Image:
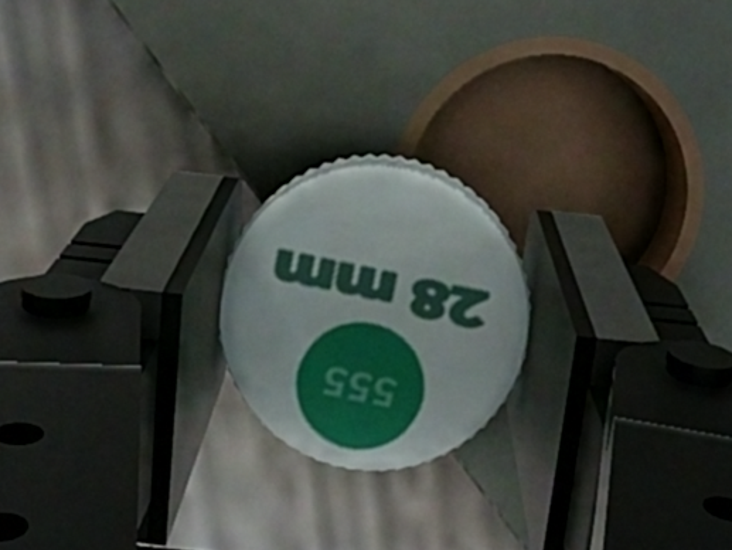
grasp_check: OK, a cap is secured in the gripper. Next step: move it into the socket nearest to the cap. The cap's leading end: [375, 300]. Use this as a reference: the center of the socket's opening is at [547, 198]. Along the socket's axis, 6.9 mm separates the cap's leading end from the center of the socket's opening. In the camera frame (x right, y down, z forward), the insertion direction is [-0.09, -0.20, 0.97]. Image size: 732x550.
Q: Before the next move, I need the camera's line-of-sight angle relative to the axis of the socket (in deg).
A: 16.3
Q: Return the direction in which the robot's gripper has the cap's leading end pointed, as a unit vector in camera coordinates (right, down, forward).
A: [-0.01, -0.04, 1.00]
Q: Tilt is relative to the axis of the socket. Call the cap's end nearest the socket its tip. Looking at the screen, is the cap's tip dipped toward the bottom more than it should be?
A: Yes
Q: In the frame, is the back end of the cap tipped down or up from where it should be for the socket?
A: up
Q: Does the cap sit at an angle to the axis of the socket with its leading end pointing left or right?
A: right
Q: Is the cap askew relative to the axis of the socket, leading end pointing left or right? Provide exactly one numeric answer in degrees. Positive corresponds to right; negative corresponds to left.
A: 4.8
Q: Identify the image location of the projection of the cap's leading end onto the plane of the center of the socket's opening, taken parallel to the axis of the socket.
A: [369, 284]
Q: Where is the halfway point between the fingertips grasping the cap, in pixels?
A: [374, 306]
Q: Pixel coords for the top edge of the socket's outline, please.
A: [551, 53]
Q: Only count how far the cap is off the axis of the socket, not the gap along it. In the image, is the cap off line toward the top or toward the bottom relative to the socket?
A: Toward the bottom
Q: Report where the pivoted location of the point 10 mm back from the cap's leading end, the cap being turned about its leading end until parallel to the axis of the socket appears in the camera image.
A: [384, 327]
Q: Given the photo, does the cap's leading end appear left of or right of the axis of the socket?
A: left
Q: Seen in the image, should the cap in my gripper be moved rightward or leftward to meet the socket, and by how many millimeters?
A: Rightward, 19.7 mm
